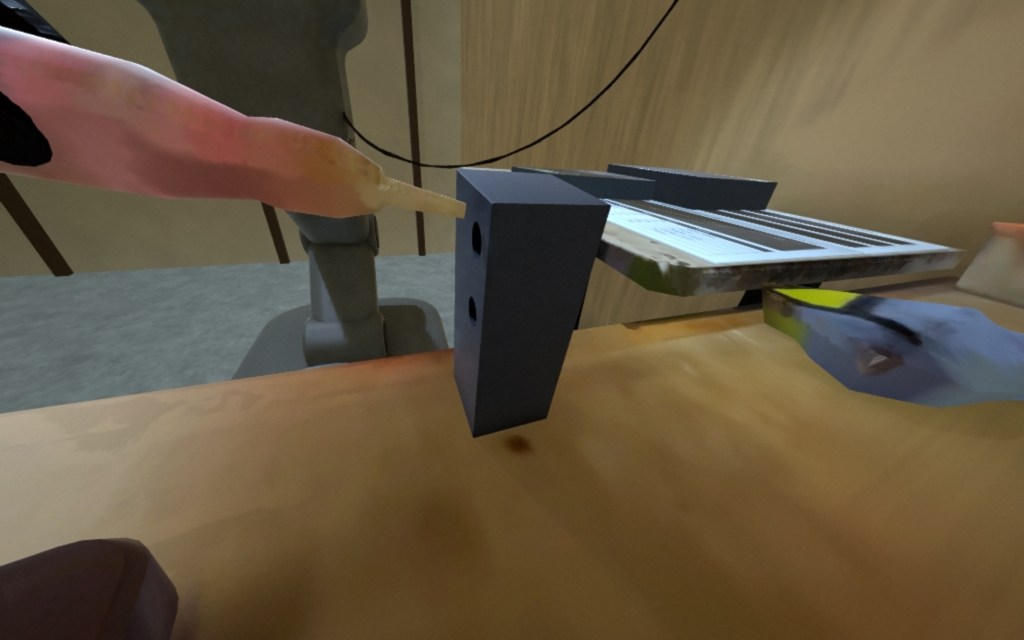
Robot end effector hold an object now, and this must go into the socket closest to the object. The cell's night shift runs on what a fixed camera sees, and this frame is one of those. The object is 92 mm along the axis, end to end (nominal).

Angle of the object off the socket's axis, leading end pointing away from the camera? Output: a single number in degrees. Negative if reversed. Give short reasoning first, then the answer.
If it were straight, the object would be seen about 76° from end-on
It's seen about 87° from end-on
Its back end leans 87 - 76 = 11° further from the camera, so its leading end points nearer to the camera
So: -11

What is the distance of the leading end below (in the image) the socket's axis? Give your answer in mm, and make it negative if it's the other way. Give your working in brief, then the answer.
Leading end at (465, 210), socket at (476, 240)
Gap along the axis ≈ 3.0 mm
Pushed straight in, it lands at (477, 210)
Its miss has a component of 30.0 px toward the top of the picture
Scale that way ≈ 4.18 px/mm
Offset = 30.0 / 4.18 = 7.2 mm
So: -7.2
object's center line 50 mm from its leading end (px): (215, 157)
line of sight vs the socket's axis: 74 degrees
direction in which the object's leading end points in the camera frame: [0.96, 0.12, 0.25]
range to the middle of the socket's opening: 8.1 cm
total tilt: 16 degrees
